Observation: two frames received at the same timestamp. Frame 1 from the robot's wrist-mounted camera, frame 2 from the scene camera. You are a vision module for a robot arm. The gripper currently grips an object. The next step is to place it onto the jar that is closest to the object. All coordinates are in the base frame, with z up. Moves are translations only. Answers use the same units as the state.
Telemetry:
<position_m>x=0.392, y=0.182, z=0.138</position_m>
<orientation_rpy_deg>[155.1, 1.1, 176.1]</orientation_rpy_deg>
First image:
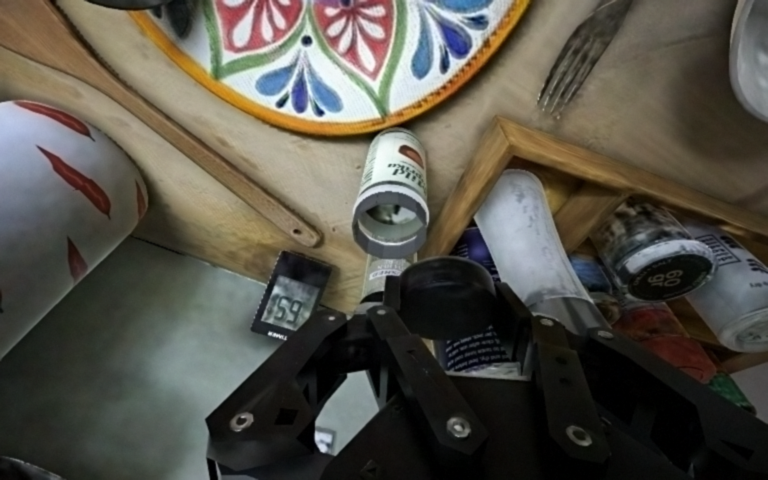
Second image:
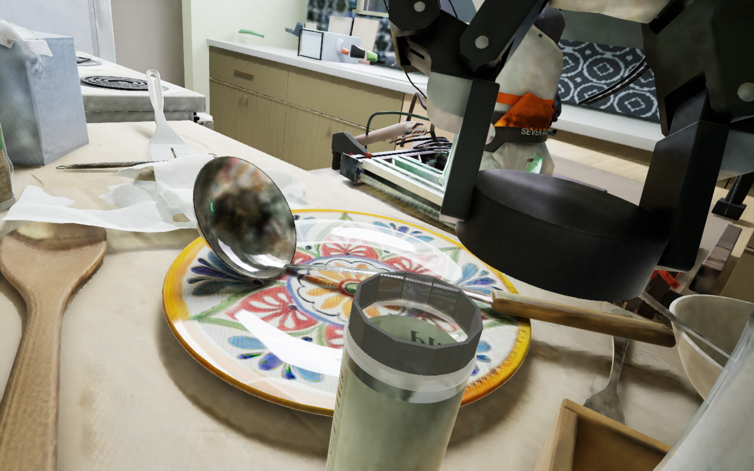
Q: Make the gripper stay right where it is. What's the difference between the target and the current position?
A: x=0.000, y=0.000, z=0.000

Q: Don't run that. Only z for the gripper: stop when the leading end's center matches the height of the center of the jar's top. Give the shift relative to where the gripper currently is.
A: x=0.000, y=0.000, z=-0.033
